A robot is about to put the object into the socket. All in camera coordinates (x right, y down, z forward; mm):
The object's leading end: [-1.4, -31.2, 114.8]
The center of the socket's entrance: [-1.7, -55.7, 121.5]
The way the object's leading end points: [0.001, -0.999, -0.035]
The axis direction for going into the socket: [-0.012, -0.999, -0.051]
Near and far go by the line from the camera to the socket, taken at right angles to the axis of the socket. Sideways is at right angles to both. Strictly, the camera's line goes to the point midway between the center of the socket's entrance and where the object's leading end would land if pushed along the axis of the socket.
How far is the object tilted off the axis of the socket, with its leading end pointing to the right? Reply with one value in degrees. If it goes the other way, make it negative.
1

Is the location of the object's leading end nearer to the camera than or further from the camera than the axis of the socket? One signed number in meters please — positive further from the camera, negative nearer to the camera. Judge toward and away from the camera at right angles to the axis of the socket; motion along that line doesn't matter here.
-0.0080

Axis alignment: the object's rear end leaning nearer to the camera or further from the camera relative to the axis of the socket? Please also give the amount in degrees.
nearer, 1°
